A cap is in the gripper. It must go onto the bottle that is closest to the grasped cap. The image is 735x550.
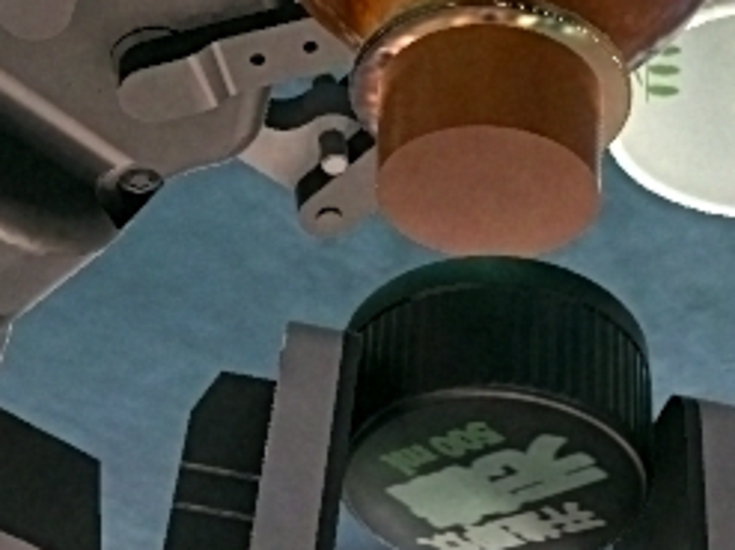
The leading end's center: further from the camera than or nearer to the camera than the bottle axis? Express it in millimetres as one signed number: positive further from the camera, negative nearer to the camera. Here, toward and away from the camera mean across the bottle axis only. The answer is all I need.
-6
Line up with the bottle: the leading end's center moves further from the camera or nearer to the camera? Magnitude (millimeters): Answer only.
6 mm further
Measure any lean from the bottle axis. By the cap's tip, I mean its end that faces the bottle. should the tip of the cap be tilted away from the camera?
no
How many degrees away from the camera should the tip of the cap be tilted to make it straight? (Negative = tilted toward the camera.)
-10°
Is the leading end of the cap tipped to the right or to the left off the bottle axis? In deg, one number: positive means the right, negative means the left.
-1
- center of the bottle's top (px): [487, 197]
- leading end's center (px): [495, 361]
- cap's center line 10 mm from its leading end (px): [491, 440]
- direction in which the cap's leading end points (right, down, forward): [0.07, -0.80, 0.59]
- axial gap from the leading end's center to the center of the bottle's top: 24 mm
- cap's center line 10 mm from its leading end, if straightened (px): [489, 450]
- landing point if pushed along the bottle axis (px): [506, 167]
